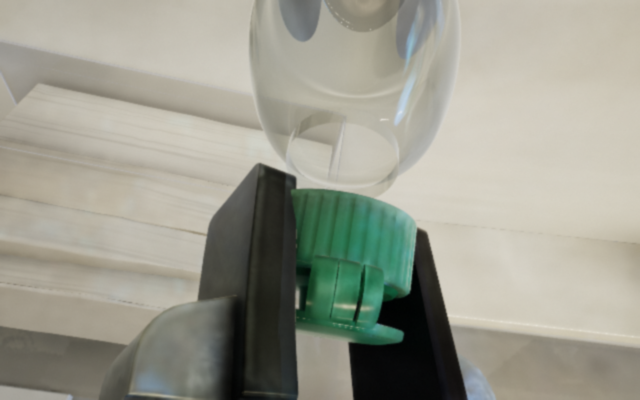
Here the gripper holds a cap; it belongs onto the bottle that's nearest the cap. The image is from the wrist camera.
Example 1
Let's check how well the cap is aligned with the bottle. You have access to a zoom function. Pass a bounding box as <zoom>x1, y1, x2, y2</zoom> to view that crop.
<zoom>150, 20, 510, 380</zoom>
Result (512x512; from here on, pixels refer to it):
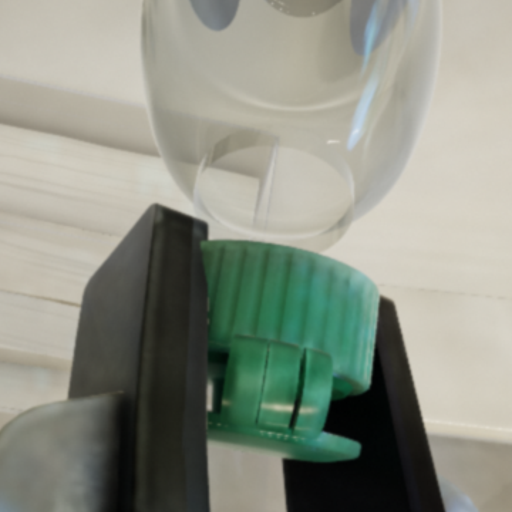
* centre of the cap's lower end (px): (267, 282)
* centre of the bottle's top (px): (274, 189)
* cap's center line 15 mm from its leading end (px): (250, 393)
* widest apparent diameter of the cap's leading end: 222 px
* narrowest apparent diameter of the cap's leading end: 69 px
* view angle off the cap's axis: 72°
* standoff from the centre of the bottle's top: 15 mm
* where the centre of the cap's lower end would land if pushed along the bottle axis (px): (275, 203)
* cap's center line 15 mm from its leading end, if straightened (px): (257, 381)

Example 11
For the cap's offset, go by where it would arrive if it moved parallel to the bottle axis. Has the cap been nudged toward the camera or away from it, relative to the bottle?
Away from it

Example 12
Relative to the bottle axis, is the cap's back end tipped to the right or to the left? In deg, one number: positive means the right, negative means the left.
-3

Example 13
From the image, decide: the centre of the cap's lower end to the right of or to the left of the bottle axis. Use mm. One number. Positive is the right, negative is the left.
0

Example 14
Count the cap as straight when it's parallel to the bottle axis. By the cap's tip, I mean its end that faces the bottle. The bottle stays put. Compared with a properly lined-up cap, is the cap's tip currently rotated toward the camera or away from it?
The tip is rotated 20° toward the camera.

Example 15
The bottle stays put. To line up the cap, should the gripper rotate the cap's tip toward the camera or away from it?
Rotate the tip 20° away from the camera.
